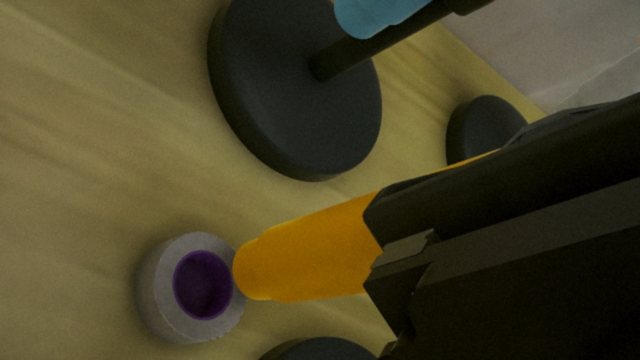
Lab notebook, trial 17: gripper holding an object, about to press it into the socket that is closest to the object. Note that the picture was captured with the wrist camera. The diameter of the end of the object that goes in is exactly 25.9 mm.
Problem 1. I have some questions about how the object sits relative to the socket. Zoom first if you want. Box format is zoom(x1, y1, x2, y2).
zoom(140, 40, 460, 360)
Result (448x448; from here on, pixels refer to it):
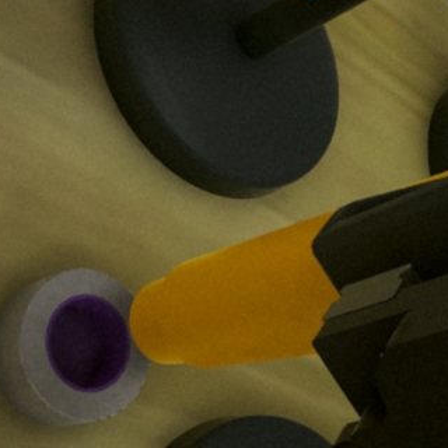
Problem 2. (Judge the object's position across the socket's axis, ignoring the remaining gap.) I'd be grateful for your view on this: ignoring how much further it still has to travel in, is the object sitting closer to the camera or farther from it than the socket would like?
farther
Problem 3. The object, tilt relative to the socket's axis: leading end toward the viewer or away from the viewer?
away
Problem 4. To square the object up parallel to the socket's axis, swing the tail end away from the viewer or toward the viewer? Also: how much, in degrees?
2° away
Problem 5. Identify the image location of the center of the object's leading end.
[163, 322]
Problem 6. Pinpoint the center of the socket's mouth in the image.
[89, 342]
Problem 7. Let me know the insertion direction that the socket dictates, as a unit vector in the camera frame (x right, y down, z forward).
[-0.66, 0.26, 0.70]
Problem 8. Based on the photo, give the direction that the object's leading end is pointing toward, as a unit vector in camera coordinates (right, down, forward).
[-0.64, 0.24, 0.73]
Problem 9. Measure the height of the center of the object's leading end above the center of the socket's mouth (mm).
16.7
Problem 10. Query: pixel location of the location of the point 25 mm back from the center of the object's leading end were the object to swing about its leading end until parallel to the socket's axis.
[217, 307]
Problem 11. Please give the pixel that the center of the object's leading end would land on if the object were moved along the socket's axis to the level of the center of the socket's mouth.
[131, 331]
